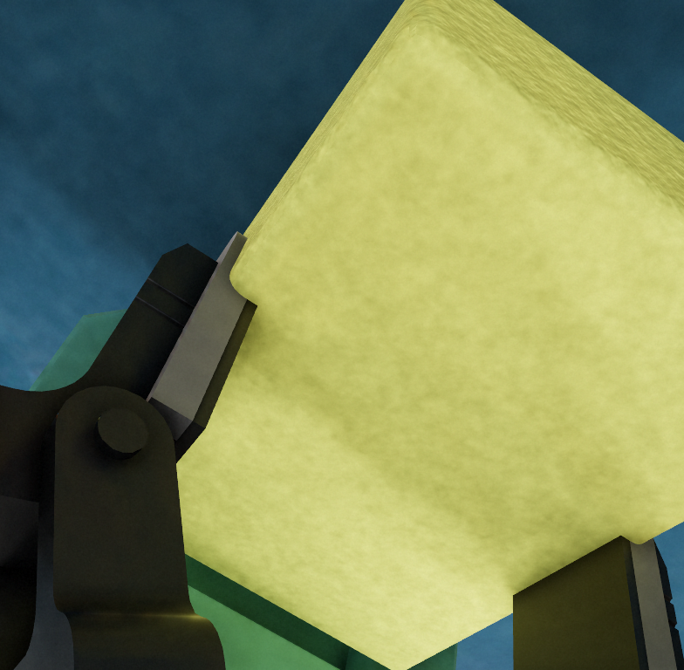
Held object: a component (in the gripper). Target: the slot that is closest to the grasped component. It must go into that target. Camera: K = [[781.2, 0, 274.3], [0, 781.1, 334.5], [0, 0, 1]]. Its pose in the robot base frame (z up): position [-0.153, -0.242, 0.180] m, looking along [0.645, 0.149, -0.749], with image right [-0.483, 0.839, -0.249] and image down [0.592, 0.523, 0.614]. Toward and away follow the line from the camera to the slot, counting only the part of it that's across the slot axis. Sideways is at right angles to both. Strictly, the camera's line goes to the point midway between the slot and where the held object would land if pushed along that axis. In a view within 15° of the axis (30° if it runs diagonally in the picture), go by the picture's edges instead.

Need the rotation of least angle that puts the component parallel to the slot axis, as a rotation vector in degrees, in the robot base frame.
[0, 1, 0]
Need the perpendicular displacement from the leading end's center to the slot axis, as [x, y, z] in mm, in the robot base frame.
[0.0, -1.6, 1.7]
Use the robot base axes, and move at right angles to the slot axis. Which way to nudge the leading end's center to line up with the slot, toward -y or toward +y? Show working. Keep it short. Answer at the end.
Move toward the bottom of the picture ≈ -0.8 mm, along [0.00, 0.91, 0.41]
Move away from the viewer ≈ -2.2 mm, along [0.00, 0.41, -0.91]
y: -0.8 × 0.91 + -2.2 × 0.41 = -1.6 mm
So: -y
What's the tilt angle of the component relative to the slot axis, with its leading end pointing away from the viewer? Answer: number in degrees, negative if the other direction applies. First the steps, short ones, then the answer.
If it were straight, the component would be seen about 39° from end-on
It's seen about 39° from end-on
Its back end leans 39 - 39 = 0°
So: 0
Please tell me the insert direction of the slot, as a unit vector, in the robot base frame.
[1.00, 0.00, 0.00]
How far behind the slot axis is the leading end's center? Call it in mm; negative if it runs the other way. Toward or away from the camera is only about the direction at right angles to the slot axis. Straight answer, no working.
2.2
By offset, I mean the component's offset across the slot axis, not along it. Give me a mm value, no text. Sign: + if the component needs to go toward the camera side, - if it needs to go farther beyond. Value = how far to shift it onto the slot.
2.2
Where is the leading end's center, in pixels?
[261, 534]
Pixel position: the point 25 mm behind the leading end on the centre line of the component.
[330, 472]
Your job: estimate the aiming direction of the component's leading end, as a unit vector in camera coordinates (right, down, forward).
[-0.49, 0.59, 0.64]
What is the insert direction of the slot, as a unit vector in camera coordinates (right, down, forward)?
[-0.48, 0.59, 0.65]
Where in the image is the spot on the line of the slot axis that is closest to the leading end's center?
[251, 537]
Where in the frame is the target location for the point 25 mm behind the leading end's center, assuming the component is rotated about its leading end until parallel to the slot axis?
[329, 472]
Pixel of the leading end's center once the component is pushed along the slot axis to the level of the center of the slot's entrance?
[257, 537]
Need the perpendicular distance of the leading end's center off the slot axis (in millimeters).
2.4
